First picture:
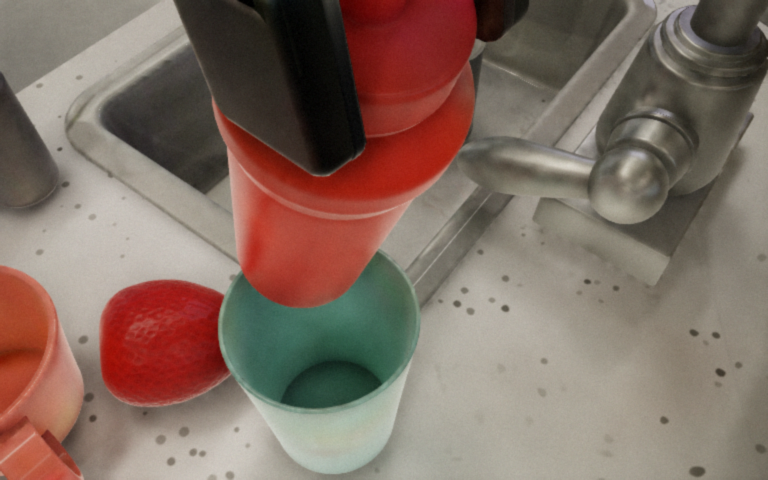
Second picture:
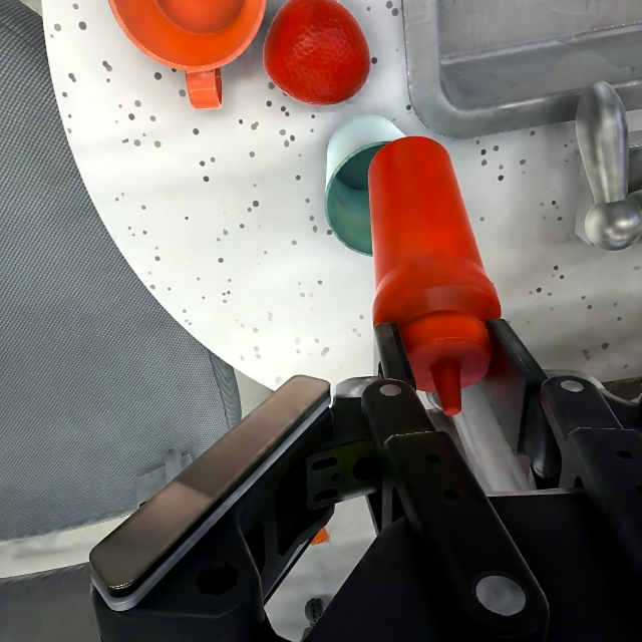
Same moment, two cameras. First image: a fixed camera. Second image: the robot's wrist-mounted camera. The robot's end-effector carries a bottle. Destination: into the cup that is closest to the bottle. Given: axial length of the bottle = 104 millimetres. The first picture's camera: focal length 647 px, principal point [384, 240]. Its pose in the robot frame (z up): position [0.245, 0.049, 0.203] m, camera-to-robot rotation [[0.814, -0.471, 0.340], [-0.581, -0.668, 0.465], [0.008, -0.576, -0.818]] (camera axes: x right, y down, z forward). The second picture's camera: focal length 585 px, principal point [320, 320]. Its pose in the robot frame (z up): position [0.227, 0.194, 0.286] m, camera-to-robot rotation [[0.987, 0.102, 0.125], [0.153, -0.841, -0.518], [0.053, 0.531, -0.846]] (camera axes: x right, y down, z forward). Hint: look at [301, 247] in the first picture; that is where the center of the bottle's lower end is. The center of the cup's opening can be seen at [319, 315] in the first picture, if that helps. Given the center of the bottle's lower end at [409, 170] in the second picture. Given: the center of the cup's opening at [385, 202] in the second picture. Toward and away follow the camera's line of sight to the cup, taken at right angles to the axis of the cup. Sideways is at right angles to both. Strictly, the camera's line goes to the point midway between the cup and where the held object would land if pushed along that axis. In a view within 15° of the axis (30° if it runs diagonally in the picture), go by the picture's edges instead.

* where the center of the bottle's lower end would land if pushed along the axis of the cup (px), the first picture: [303, 260]
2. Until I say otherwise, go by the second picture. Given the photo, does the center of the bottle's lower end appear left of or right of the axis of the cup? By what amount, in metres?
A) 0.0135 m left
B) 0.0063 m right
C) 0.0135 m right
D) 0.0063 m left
C
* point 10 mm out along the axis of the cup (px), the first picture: [316, 294]
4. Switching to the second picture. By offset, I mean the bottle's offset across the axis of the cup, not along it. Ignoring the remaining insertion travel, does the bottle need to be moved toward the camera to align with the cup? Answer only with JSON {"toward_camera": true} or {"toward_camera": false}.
{"toward_camera": false}
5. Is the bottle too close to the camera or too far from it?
Too close
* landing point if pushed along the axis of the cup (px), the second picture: [406, 165]
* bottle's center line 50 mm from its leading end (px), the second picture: [426, 265]
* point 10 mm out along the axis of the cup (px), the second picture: [388, 212]
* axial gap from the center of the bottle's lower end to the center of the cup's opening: 0.0055 m
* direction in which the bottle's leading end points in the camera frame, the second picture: [-0.01, -0.77, 0.63]
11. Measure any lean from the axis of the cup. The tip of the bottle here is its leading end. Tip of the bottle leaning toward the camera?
Yes
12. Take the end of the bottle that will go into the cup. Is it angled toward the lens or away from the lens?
Toward the lens
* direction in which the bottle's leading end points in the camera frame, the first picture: [-0.21, 0.34, 0.92]
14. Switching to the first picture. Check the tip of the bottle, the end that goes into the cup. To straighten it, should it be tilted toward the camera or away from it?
Toward the camera
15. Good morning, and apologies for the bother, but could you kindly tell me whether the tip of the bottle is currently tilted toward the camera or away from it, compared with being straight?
Away
